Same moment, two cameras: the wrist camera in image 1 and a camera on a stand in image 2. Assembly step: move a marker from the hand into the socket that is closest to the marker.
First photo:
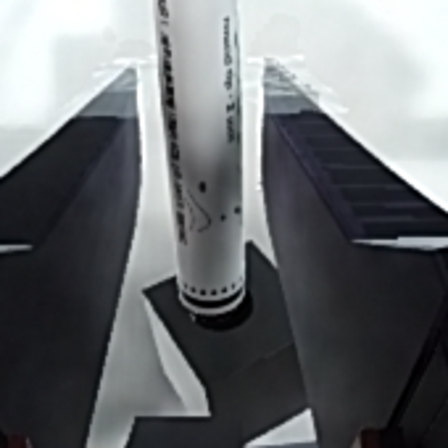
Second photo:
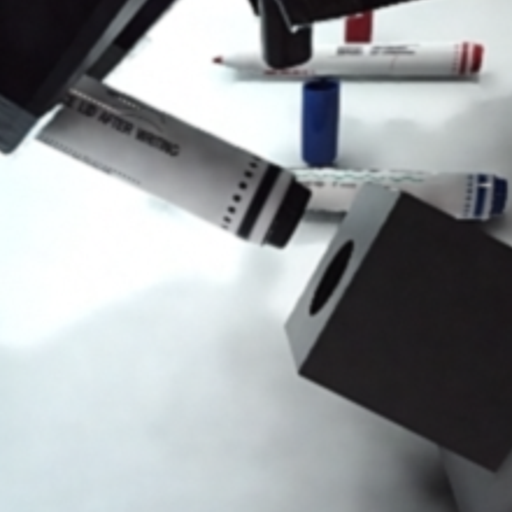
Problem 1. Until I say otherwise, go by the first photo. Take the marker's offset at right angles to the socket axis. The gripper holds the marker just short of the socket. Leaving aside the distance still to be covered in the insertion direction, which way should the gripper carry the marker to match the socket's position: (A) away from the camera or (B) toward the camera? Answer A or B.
A

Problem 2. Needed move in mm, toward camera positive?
-8.7 mm

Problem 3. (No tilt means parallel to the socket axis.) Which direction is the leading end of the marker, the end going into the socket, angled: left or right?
left

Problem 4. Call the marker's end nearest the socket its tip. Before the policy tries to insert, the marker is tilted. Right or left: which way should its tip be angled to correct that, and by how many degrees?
Right, 3.8 degrees

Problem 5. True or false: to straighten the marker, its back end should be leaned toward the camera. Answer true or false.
true

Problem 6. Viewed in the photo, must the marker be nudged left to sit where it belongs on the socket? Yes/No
No
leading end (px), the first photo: (212, 304)
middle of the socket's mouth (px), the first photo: (221, 305)
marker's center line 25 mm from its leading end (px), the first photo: (208, 225)
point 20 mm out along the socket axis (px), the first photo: (214, 254)
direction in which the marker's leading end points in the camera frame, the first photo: [0.06, 0.85, 0.52]
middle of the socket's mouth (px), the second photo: (330, 277)
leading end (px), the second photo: (298, 221)
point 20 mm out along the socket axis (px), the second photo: (241, 232)
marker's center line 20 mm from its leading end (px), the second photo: (202, 175)
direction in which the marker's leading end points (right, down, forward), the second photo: [0.90, 0.44, -0.04]
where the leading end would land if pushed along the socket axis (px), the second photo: (353, 249)
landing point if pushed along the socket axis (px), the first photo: (216, 332)
